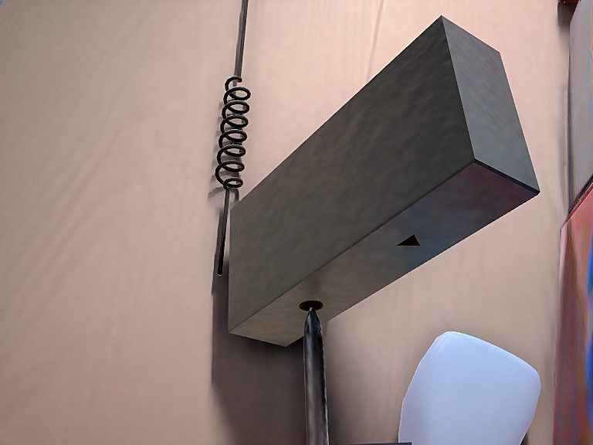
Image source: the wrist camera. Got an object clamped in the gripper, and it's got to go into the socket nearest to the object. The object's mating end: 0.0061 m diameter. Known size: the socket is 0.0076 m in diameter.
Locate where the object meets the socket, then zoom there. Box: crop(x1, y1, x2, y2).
crop(240, 250, 380, 390)
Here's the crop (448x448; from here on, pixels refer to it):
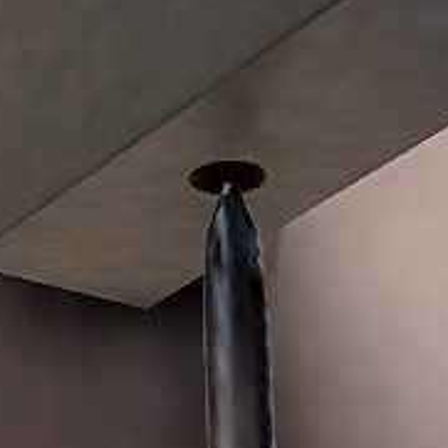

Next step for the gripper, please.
Swing the object's rear end 8° farther from the camera, pivoting on its leading end. Shift the object 3 mm farther from the camera. Then slide it straight in.
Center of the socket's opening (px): (227, 177)
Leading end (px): (230, 184)
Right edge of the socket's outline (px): (266, 175)
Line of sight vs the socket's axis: 64°
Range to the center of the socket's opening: 21.2 cm
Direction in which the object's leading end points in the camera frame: [-0.02, -0.75, 0.66]
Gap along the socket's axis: 2 mm
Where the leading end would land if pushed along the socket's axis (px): (229, 162)
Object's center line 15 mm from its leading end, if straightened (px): (238, 333)
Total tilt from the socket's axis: 8°
